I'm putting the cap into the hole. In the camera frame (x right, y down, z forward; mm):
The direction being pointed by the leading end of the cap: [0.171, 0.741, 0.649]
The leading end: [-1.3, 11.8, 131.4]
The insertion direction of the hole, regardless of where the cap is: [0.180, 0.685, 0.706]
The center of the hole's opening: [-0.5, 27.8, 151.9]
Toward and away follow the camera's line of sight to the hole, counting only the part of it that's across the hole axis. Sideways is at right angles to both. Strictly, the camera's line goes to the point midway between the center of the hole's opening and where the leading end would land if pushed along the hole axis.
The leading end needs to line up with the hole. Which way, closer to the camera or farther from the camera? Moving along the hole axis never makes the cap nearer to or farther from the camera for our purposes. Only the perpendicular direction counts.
farther
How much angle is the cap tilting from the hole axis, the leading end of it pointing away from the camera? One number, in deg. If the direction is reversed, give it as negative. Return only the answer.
-4
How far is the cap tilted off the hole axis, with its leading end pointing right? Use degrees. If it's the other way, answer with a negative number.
-2
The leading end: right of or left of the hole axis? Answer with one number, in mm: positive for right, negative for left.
+3.1
